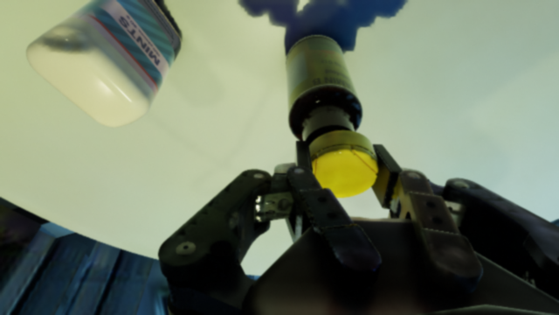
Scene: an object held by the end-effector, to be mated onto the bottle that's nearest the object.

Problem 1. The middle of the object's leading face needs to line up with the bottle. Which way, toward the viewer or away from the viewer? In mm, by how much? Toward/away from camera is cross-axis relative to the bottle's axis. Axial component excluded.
Toward, 2.6 mm

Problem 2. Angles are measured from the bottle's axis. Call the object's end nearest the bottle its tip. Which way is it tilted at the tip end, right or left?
right

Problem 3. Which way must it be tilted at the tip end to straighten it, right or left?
left
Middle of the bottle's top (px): [330, 145]
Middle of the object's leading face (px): [339, 155]
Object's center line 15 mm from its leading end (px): [341, 175]
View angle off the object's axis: 46°
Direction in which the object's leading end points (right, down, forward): [0.05, -0.72, 0.69]
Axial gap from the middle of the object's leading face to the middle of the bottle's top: 7.2 mm
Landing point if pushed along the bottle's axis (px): [337, 147]
